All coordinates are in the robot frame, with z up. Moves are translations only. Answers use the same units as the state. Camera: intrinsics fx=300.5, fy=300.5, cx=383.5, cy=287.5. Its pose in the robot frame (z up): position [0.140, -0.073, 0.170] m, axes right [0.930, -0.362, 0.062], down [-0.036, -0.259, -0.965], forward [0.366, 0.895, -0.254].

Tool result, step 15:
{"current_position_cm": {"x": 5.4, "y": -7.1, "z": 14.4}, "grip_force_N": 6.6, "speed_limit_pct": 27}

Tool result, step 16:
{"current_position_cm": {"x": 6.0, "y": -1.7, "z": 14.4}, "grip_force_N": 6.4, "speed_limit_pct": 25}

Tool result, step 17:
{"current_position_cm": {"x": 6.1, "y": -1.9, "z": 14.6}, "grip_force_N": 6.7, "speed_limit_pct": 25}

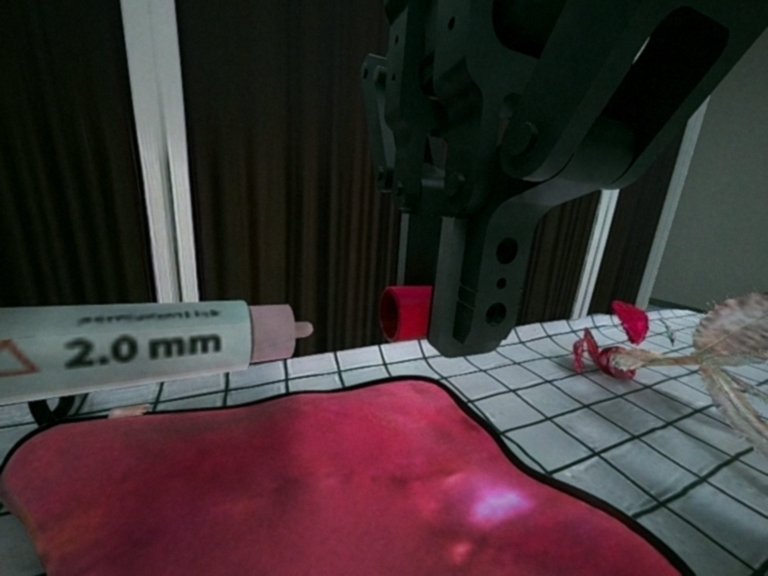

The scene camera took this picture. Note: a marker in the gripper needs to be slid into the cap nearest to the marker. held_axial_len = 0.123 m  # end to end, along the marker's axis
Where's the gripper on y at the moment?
-1.9

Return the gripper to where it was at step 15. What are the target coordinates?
{"x": 5.4, "y": -7.1, "z": 14.4}

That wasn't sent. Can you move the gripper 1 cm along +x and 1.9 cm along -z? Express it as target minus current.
{"x": 1.0, "y": 0.0, "z": -1.9}
